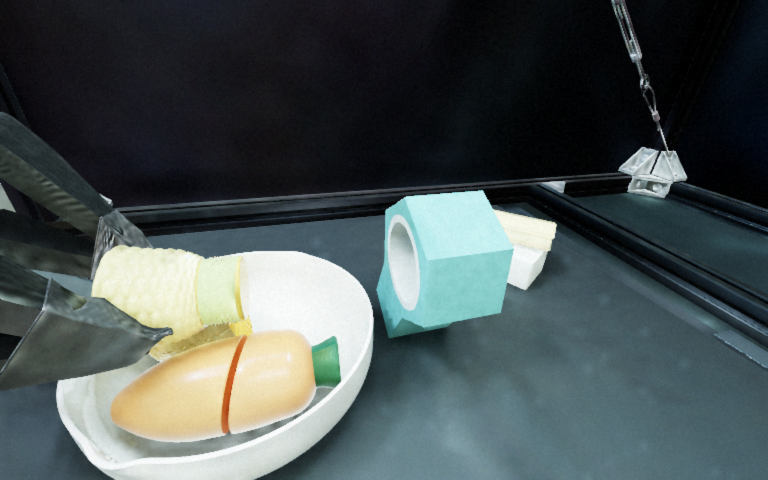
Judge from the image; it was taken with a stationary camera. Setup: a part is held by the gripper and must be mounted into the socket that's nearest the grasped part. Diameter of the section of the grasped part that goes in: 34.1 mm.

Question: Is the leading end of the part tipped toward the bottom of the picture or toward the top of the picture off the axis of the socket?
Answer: down
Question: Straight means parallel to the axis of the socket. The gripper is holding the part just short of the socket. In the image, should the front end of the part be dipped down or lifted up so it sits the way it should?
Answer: up
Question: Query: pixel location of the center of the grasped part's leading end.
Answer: (245, 287)
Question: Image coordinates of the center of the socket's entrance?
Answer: (401, 262)
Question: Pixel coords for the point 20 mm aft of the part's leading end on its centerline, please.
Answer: (187, 293)
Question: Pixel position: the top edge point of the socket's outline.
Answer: (396, 222)
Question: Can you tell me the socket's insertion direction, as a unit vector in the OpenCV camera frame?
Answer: [0.96, -0.11, 0.26]
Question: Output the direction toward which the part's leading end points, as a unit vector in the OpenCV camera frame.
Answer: [0.96, -0.07, 0.26]
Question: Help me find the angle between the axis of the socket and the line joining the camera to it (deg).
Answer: 72
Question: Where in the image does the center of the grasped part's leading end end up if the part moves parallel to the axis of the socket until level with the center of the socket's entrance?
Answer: (400, 266)
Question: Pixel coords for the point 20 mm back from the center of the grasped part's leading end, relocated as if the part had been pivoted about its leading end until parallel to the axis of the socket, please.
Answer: (187, 295)
